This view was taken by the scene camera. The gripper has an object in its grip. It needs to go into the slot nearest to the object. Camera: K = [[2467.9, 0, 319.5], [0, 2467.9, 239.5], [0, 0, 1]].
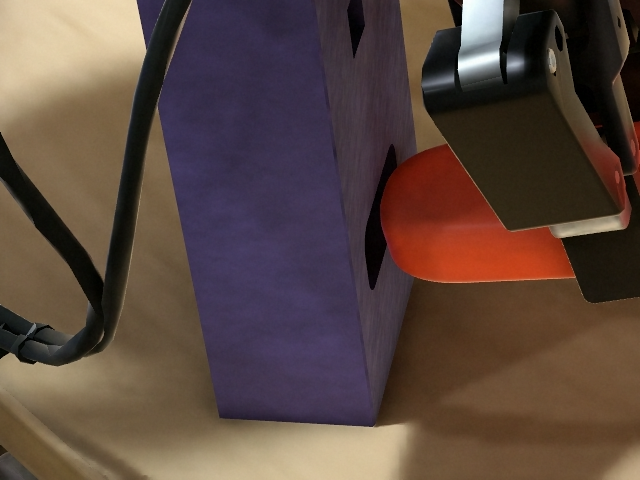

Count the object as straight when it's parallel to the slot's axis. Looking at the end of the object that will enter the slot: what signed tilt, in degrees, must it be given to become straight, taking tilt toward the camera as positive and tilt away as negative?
5°
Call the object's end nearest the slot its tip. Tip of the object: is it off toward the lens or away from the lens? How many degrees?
Away from the lens, 5°
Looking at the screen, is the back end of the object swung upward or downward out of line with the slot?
upward
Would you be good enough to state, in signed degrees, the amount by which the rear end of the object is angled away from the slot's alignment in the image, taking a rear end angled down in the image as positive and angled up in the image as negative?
-6°
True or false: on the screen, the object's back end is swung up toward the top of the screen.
True
